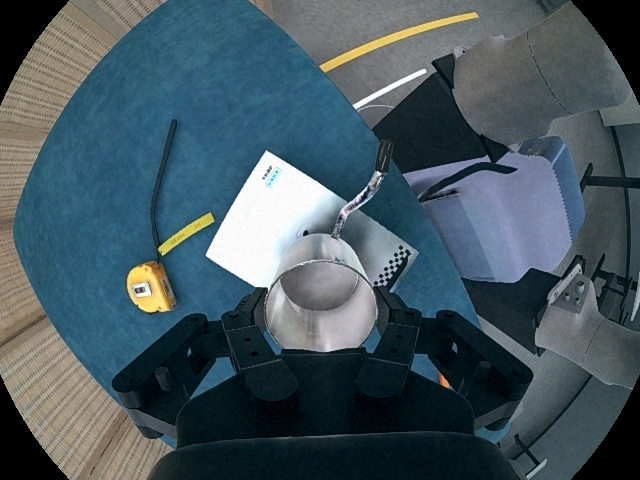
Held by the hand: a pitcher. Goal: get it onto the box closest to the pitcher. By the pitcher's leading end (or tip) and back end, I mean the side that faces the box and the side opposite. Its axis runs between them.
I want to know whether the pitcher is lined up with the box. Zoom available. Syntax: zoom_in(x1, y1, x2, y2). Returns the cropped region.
zoom_in(130, 110, 470, 450)
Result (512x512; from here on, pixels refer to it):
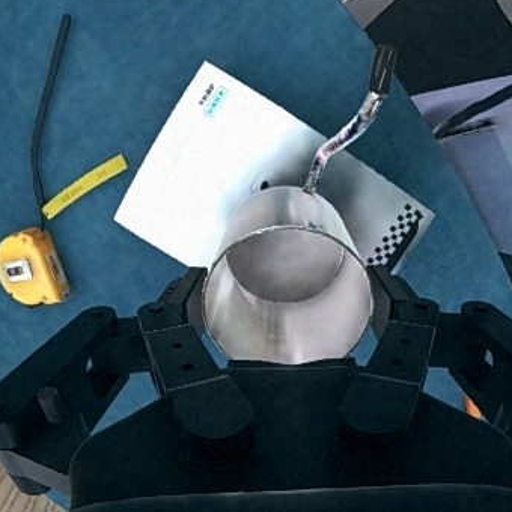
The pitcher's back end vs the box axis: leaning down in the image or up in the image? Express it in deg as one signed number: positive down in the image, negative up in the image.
-0.8
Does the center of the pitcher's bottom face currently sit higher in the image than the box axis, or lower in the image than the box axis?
lower
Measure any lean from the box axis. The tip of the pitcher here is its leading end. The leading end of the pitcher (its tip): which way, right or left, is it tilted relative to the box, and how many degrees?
Right, 3.8°
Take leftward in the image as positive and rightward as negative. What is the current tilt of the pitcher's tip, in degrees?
-3.8°
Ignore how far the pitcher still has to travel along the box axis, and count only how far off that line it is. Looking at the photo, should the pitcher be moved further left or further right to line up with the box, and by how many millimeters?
Further left, 2.3 mm
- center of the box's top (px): (278, 218)
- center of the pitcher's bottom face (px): (285, 247)
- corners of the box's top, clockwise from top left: (204, 59), (436, 214), (341, 348), (112, 219)
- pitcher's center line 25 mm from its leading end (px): (286, 261)
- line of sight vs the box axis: 13.6°
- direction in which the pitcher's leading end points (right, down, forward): [-0.01, -0.15, 0.99]
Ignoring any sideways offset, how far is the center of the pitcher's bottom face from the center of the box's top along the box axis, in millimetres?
Can't tell exactly when looking along the axis: about 8 to 32 mm. A side view would help.
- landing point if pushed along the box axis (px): (282, 234)
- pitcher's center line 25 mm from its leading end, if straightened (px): (289, 261)
